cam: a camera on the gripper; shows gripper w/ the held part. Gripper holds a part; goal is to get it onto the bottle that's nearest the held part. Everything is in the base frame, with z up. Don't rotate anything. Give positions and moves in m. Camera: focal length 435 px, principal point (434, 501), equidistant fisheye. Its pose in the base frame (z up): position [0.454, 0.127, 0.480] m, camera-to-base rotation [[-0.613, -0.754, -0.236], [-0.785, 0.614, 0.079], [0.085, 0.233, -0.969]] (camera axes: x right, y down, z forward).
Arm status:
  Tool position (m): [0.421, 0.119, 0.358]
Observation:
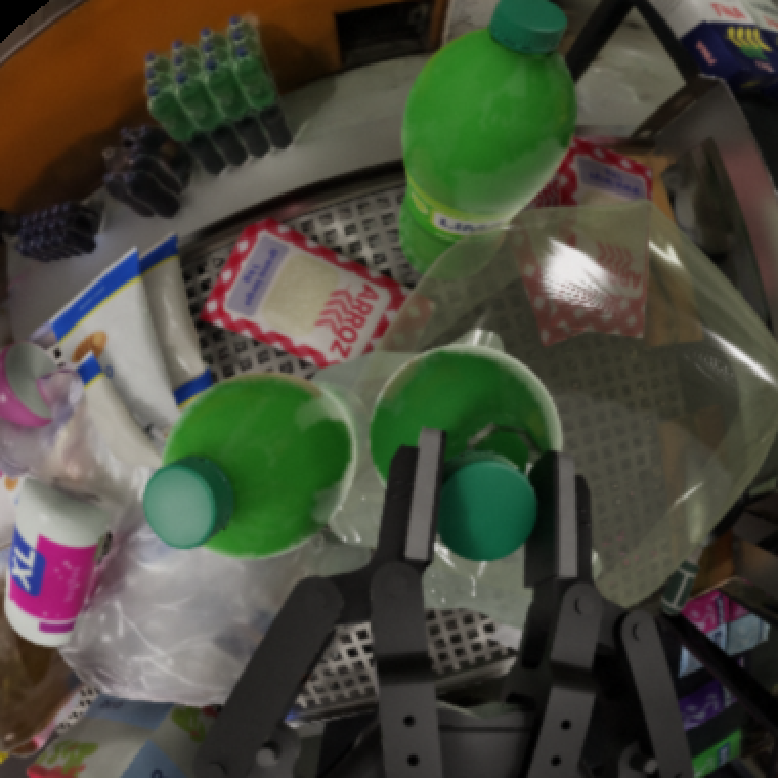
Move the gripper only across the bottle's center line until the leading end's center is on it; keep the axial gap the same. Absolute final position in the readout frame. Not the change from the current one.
[0.422, 0.104, 0.358]
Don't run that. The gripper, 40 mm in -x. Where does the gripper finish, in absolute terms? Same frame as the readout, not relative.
[0.381, 0.119, 0.358]
